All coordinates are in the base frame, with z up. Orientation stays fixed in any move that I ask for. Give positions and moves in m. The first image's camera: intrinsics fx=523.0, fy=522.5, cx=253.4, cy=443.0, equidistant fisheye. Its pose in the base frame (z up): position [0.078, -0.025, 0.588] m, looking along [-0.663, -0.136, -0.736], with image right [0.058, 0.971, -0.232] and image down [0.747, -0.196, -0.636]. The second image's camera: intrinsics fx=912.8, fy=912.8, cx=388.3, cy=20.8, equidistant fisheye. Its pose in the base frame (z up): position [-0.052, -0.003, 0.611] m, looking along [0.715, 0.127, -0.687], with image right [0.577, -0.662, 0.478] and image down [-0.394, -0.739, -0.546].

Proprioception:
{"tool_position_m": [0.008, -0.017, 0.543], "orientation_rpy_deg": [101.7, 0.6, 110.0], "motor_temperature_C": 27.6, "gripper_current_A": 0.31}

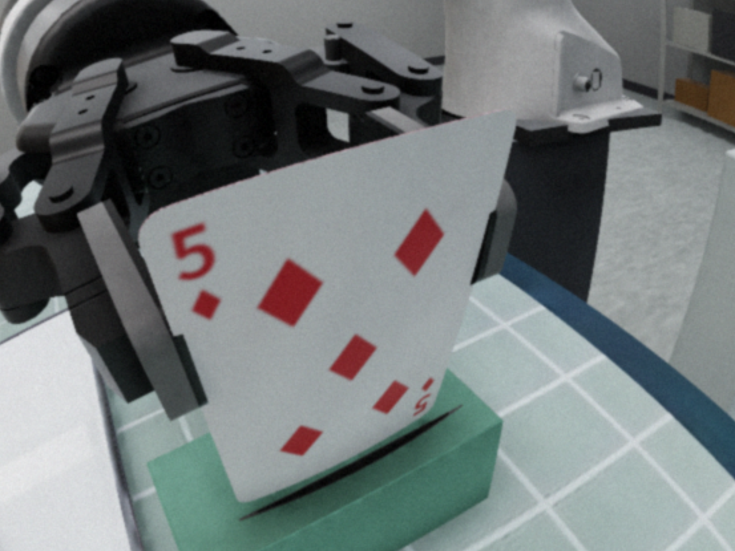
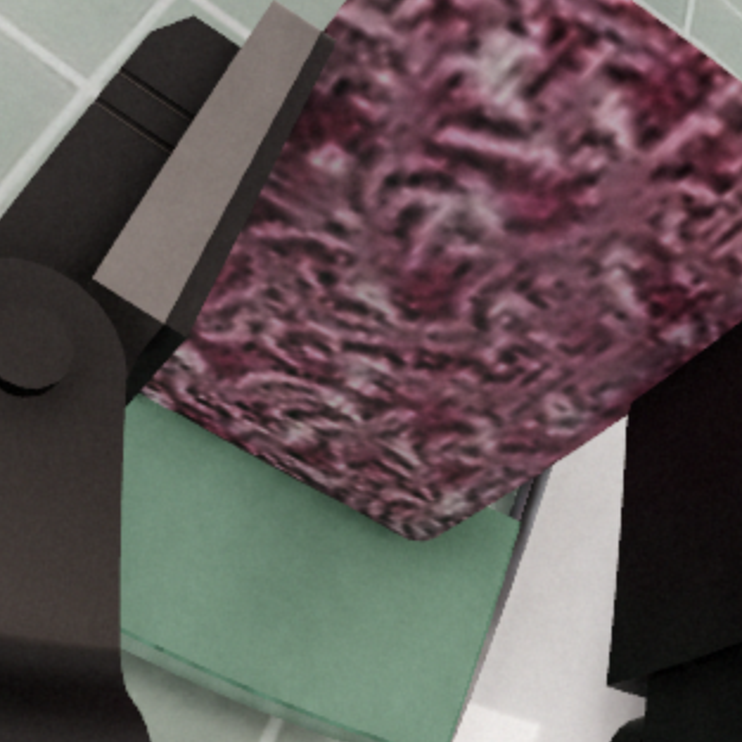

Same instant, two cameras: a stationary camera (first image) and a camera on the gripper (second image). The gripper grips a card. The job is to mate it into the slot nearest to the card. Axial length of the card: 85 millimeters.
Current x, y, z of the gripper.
[0.008, -0.017, 0.543]
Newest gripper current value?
0.31 A
